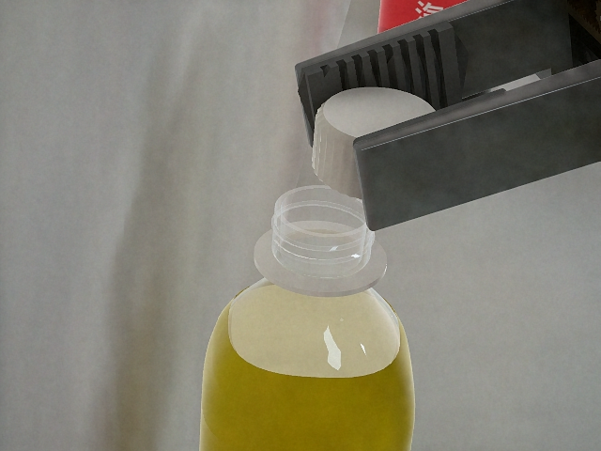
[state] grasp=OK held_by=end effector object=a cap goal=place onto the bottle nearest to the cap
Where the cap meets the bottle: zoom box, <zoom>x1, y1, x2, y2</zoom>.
<zoom>220, 60, 500, 340</zoom>
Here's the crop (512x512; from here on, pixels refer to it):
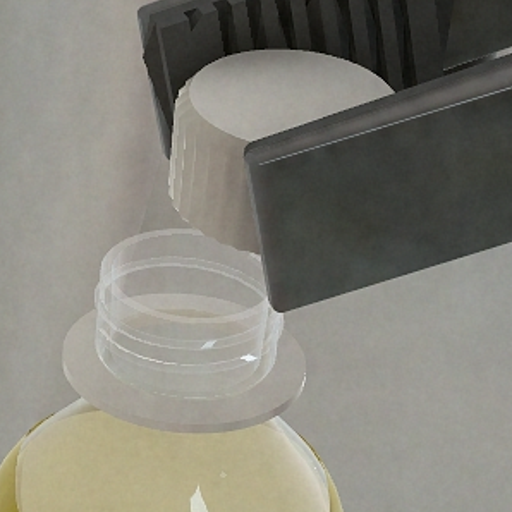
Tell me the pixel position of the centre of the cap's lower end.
[283, 200]
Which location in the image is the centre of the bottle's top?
[192, 275]
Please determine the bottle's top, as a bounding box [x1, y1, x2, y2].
[100, 228, 283, 324]
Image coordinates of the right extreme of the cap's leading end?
[399, 211]
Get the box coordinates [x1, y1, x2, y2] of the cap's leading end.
[168, 144, 398, 260]
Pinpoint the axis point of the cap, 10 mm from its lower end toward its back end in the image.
[290, 134]
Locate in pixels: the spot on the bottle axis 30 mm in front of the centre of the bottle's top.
[210, 81]
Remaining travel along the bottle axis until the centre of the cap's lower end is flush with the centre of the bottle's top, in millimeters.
20.3 mm
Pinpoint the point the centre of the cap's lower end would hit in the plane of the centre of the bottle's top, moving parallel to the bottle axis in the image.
[269, 332]
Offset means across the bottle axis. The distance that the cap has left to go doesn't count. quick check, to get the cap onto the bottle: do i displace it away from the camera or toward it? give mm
away from the camera, 12.9 mm
